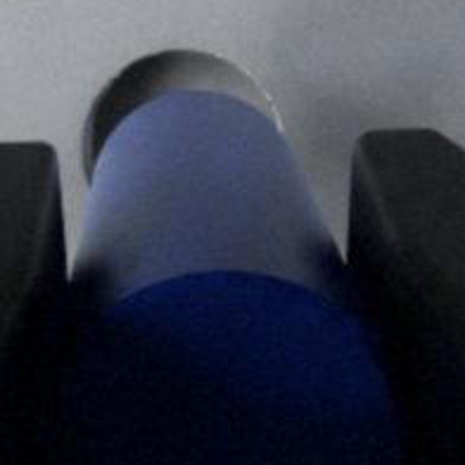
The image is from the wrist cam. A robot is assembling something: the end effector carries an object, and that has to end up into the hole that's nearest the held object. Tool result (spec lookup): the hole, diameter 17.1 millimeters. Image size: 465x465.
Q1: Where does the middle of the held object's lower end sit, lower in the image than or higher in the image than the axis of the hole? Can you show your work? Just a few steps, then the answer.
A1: Leading end at x=196, y=191, hole at x=182, y=150
Gap along the axis ≈ 12.3 mm
Pushed straight in, it lands at x=199, y=172
Its miss has a component of 22.7 px toward the bottom of the picture
Scale that way ≈ 11.52 px/mm
Offset = 22.7 / 11.52 = 2.0 mm
Final answer: Lower

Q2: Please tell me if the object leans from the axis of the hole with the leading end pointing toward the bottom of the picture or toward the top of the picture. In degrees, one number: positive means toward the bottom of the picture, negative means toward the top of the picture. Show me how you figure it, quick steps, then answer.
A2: Leading end at x=196, y=191
30 mm back along its center line: x=209, y=314
If it were straight, that would be at x=183, y=263
The difference has a component of 50.9 px toward the bottom of the picture
At about 17.55 px/mm, that's 50.9 / 17.55 = 2.9 mm
Its tail end leans asin(2.9 / 30) = 6° that way, so its leading end points toward the top of the picture
Final answer: -6

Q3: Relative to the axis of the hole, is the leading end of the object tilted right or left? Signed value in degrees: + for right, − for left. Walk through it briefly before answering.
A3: Leading end at x=196, y=191
30 mm back along its center line: x=209, y=314
If it were straight, that would be at x=183, y=263
The difference has a component of 25.7 px right
At about 17.89 px/mm, that's 25.7 / 17.89 = 1.4 mm
Its tail end leans asin(1.4 / 30) = 3° that way, so its leading end points left
Final answer: -3
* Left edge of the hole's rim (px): x=82, y=149
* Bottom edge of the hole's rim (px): x=182, y=249
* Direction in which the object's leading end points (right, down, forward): [0.01, -0.23, 0.97]
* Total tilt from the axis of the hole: 6°
